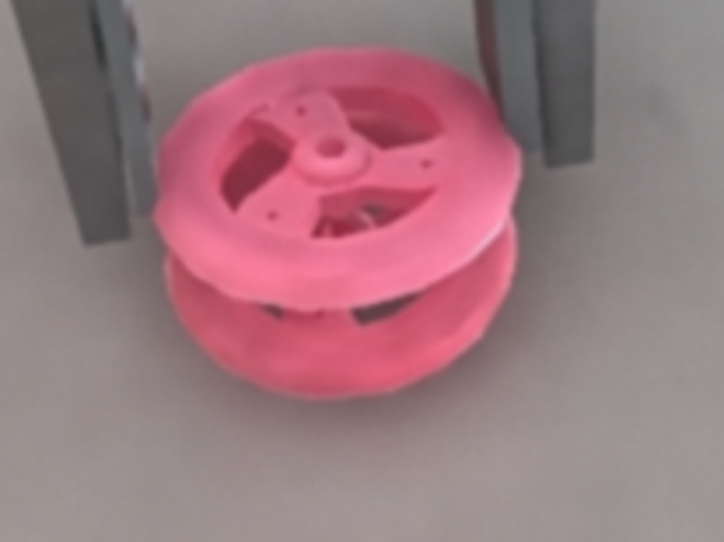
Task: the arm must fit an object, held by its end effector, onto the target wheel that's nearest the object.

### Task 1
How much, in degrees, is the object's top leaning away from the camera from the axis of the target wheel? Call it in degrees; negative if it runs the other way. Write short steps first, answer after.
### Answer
If it were straight, the object would be seen about 41° from end-on
It's seen about 50° from end-on
Its top leans 50 - 41 = 9° away from the camera, so its lower end points toward the camera
Final answer: 9
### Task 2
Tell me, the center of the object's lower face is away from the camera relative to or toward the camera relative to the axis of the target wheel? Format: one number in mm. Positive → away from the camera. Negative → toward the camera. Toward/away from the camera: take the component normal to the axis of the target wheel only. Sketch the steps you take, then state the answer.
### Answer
Lower end at x=337, y=195, target wheel at x=337, y=231
Gap along the axis ≈ 10.7 mm
Pushed straight on, it lands at x=348, y=276
Its miss has a component of 46.1 px toward the camera
Scale that way ≈ 8.99 px/mm
Offset = 46.1 / 8.99 = 5.1 mm
Final answer: -5.1
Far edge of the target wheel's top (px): x=319, y=105
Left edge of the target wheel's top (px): x=166, y=256
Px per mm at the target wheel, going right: 11.5
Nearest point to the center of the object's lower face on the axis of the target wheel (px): x=325, y=150
